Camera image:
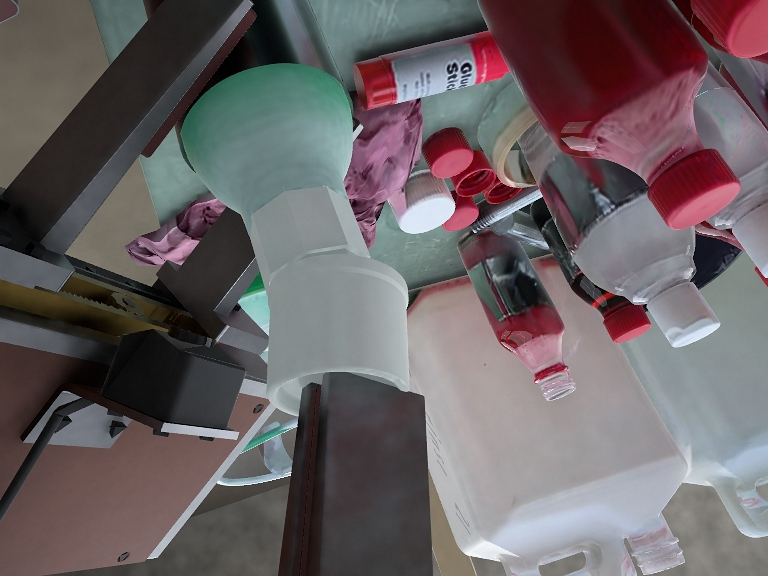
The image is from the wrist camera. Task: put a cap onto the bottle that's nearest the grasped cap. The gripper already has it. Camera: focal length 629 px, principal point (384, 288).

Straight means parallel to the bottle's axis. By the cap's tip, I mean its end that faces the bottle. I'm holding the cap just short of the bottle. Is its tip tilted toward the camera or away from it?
Away from the camera.
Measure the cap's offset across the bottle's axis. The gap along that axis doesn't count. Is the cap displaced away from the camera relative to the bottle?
No
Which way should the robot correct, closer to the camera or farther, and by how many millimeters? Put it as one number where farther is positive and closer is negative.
+3.7 mm
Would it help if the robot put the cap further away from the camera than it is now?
Yes
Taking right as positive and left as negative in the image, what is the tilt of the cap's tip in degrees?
17°
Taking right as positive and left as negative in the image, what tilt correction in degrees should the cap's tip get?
-17°
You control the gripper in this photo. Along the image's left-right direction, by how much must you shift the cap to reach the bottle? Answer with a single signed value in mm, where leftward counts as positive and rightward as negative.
+3.3 mm
